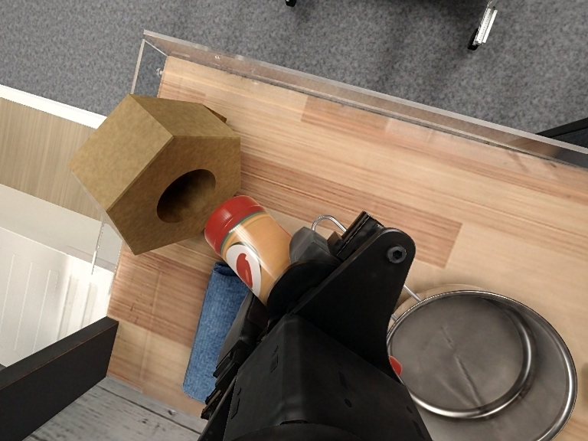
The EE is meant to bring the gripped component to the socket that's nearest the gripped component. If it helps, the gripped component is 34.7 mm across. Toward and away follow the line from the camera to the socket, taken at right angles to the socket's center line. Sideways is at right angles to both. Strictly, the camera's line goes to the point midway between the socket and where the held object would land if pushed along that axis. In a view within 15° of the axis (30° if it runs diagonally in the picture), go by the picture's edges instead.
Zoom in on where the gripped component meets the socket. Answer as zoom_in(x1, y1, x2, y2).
zoom_in(130, 130, 350, 350)
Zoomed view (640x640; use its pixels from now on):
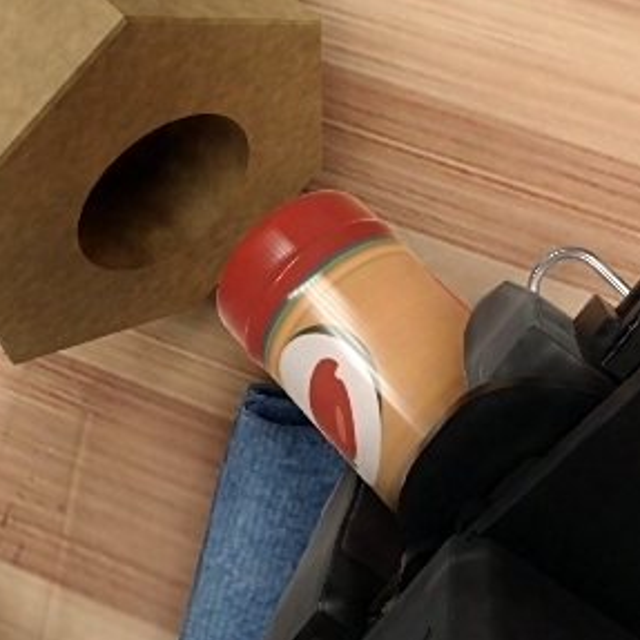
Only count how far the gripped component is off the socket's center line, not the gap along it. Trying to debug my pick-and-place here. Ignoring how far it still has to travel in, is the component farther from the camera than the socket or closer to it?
Farther
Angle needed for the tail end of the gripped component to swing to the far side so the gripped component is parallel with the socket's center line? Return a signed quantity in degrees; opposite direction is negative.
5
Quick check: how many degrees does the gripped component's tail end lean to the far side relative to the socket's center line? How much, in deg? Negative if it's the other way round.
-5
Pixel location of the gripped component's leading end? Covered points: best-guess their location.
[285, 253]
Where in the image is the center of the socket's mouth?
[169, 195]
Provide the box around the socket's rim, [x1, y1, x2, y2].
[77, 114, 248, 270]
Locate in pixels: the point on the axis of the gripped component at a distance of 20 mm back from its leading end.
[352, 322]
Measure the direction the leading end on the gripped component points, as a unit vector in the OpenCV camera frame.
[-0.69, -0.62, 0.38]
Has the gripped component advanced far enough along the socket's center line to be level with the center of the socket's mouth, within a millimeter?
no
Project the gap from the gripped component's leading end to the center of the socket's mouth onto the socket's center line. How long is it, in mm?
20.4 mm
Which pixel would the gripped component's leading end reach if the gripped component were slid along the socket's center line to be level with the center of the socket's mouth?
[217, 187]
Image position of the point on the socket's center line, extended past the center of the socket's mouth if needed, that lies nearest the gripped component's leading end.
[239, 266]
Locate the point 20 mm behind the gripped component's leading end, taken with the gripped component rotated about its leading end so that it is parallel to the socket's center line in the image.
[356, 323]
